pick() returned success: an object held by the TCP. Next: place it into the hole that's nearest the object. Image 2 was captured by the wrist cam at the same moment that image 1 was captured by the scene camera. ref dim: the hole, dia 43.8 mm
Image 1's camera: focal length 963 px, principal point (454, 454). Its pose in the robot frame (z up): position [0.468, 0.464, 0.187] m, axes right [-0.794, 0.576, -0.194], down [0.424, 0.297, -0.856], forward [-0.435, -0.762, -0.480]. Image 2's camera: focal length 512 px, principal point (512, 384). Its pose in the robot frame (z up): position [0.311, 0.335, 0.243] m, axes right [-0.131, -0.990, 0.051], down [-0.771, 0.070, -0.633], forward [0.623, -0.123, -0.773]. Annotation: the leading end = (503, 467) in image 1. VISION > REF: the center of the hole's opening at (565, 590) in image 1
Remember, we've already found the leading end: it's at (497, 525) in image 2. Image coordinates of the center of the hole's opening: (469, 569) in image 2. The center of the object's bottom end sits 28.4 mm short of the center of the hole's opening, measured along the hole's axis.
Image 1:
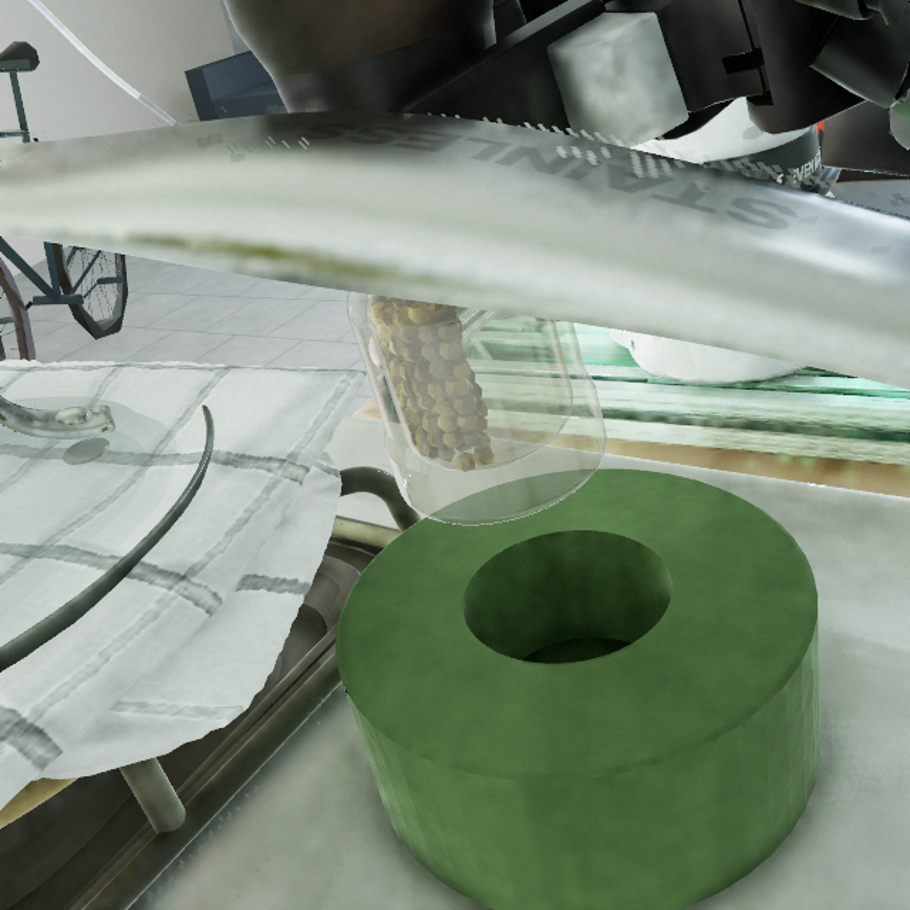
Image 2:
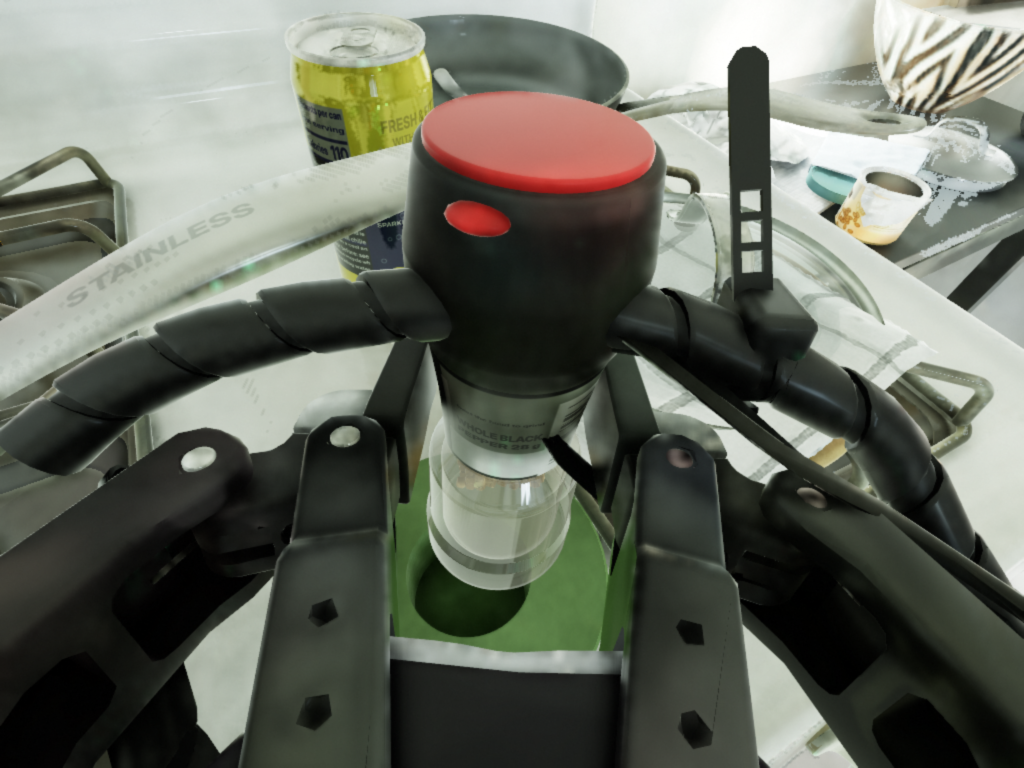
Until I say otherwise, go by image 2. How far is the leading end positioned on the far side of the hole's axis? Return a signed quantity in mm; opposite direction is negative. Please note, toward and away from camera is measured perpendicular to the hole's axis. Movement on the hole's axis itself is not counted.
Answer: 4
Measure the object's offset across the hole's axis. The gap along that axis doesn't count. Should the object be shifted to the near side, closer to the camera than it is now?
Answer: Yes
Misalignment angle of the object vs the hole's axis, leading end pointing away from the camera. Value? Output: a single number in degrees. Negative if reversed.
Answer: -4
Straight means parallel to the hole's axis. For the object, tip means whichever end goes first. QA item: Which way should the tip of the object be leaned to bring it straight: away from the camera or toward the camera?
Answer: The tip should be leaned 4° away from the camera.
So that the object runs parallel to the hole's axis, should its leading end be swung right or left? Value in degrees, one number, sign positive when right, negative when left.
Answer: 1
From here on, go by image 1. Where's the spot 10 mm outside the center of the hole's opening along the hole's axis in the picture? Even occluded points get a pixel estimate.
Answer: (558, 552)
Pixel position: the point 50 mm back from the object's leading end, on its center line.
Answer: (436, 230)
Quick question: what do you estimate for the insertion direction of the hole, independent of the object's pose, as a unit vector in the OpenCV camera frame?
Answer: [0.19, 0.86, 0.48]
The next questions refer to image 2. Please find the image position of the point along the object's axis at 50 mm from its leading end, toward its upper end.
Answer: (508, 426)
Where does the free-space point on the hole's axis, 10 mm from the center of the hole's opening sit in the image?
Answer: (469, 559)
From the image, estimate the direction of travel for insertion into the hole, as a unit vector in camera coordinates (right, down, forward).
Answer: [-0.05, 0.63, 0.77]
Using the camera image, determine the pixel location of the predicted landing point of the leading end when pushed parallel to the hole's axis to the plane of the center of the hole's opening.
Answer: (494, 558)
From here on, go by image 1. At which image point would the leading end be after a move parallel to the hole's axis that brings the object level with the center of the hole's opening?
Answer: (526, 579)
